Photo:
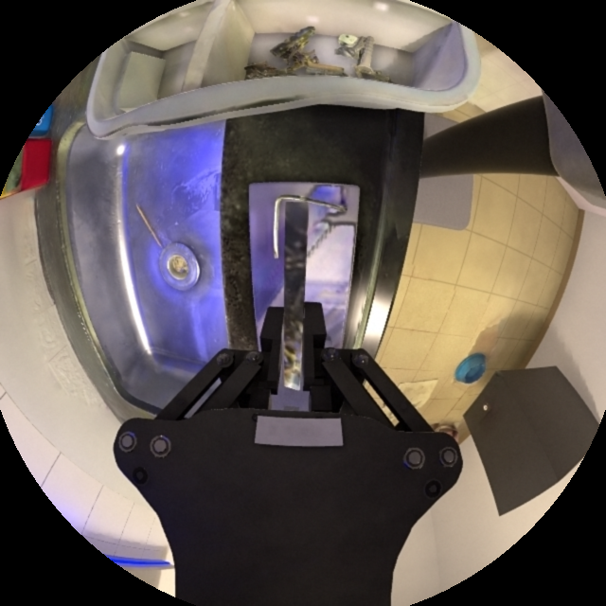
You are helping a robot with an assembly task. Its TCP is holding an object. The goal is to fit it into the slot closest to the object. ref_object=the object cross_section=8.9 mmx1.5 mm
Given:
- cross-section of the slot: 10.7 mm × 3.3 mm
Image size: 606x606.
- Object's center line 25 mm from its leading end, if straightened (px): [290, 353]
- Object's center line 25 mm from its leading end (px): [292, 353]
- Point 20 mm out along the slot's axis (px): [289, 389]
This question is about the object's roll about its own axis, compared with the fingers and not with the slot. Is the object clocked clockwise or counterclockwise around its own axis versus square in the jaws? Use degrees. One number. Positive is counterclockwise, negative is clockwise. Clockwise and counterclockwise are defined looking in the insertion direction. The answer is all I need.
-19.6
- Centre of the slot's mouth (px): [291, 408]
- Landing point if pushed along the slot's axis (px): [293, 415]
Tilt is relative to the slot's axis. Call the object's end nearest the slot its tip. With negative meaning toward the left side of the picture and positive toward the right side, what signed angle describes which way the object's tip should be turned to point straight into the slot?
+2.3°
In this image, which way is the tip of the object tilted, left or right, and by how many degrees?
Left, 2.3 degrees
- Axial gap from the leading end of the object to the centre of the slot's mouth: 28.2 mm
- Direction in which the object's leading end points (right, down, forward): [-0.04, 0.89, 0.46]
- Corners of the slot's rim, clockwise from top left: [283, 405], [299, 407], [298, 411], [282, 409]
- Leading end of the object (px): [292, 387]
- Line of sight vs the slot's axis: 35.6°
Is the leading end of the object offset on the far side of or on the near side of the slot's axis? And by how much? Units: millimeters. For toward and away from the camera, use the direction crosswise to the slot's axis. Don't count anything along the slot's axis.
6.1 mm to the near side
